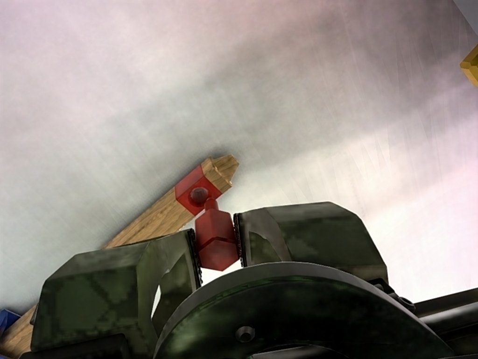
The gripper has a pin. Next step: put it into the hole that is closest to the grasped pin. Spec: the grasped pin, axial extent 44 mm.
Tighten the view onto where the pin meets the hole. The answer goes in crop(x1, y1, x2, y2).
crop(160, 160, 260, 260)
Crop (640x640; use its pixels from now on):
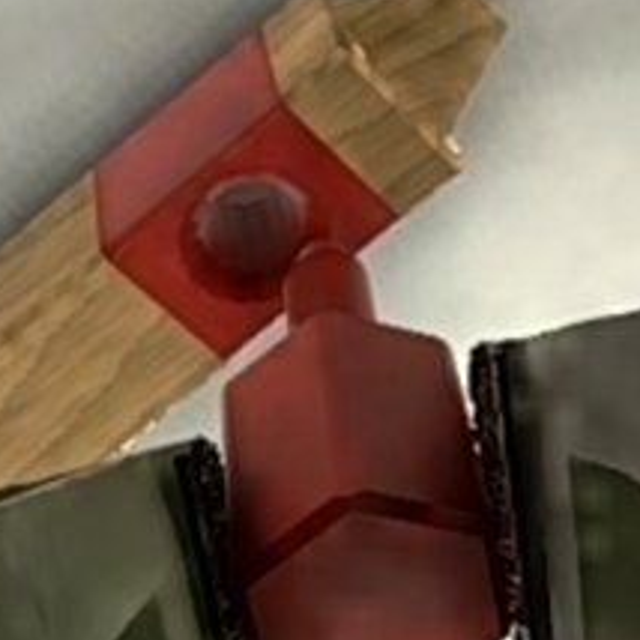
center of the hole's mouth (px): (255, 238)
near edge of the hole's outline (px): (240, 179)
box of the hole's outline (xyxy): [185, 177, 324, 297]
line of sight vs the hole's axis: 30 degrees
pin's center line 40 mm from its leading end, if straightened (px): (406, 561)
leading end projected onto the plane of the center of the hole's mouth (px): (316, 234)

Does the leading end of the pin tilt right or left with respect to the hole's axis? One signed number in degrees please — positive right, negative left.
4

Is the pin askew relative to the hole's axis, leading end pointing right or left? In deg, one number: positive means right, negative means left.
4

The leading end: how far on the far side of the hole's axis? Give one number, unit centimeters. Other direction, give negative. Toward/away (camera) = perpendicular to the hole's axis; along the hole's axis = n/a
0.1

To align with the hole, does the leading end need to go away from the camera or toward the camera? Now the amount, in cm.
toward, 0.1 cm

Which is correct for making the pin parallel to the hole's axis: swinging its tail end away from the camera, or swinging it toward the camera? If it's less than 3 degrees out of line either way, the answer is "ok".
ok
